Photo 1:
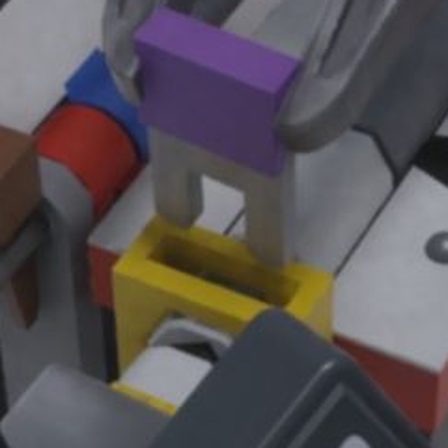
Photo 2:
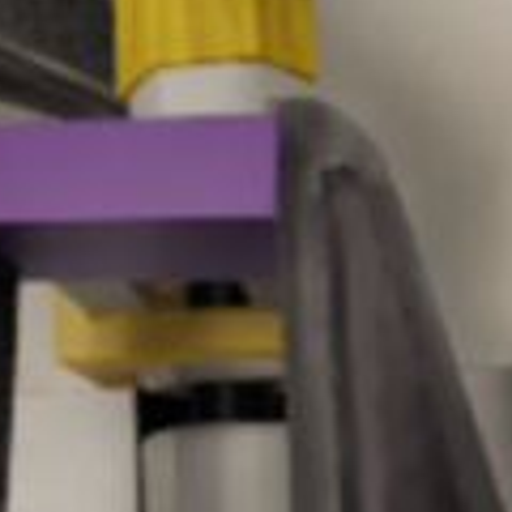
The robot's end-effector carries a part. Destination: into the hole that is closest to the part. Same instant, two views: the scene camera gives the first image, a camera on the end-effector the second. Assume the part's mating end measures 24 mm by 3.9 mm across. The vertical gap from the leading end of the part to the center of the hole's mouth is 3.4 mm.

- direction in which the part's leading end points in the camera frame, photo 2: [0.21, 0.30, 0.93]
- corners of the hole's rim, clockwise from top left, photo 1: [164, 232], [302, 283], [283, 309], [144, 257]
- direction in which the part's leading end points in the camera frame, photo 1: [0.08, 0.69, 0.72]
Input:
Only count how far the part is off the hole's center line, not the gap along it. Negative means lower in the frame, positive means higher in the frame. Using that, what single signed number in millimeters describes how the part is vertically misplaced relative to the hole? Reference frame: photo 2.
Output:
-2.4 mm
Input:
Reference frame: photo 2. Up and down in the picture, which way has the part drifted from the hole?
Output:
Down
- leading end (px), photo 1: [225, 243]
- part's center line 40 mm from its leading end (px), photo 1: [216, 60]
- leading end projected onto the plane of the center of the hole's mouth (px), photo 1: [225, 258]
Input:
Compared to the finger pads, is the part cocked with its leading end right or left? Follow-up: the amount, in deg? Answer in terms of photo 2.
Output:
0 degrees
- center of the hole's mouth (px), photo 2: [208, 282]
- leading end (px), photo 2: [212, 301]
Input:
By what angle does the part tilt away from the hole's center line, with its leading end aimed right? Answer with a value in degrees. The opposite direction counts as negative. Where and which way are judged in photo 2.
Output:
1
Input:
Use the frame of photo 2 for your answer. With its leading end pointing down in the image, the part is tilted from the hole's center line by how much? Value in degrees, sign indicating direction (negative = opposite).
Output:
4
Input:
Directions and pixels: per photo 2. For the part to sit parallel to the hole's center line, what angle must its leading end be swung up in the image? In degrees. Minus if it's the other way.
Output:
4
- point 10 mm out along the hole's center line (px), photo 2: [192, 263]
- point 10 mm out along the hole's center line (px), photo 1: [221, 225]
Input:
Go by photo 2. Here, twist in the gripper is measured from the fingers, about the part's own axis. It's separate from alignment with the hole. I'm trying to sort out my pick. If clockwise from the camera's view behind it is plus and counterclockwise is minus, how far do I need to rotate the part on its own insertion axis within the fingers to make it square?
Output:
-6°
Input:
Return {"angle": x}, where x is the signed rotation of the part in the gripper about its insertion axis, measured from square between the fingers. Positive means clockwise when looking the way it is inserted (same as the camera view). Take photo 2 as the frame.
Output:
{"angle": 6}
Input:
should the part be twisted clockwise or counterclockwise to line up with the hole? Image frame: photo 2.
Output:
counterclockwise
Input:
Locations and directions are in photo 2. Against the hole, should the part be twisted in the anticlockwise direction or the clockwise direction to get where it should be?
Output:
anticlockwise
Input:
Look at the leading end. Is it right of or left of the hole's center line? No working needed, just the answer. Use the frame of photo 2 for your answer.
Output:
right
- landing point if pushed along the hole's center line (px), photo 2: [217, 306]
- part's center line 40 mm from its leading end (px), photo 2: [122, 179]
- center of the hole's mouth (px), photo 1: [223, 270]
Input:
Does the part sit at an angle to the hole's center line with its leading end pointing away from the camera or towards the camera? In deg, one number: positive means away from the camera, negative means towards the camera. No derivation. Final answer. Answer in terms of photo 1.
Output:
4
